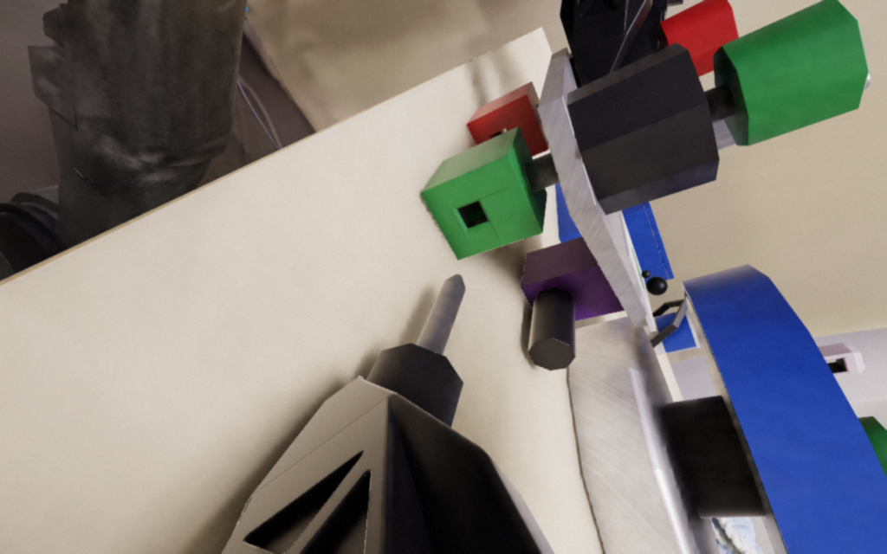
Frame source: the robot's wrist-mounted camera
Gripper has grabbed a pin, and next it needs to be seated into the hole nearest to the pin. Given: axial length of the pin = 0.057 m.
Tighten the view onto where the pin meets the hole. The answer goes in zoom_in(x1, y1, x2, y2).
zoom_in(340, 170, 600, 430)
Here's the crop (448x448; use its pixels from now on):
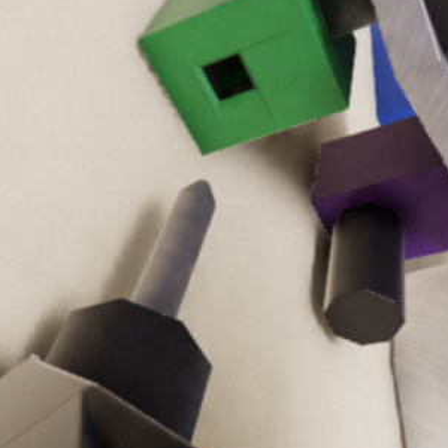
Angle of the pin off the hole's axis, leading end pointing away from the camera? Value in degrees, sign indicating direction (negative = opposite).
1
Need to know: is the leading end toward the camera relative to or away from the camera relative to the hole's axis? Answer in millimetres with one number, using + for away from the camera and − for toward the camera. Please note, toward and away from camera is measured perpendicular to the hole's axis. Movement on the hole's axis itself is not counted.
3.1
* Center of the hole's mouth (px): (227, 79)
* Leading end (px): (203, 184)
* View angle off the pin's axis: 37 deg
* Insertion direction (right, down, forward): [0.25, -0.56, 0.79]
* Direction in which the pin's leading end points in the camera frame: [0.25, -0.55, 0.80]
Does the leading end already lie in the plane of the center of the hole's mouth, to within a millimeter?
No
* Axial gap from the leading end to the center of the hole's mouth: 22.4 mm
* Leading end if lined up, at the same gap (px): (192, 158)
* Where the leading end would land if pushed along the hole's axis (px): (235, 102)
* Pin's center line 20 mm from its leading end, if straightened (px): (161, 290)
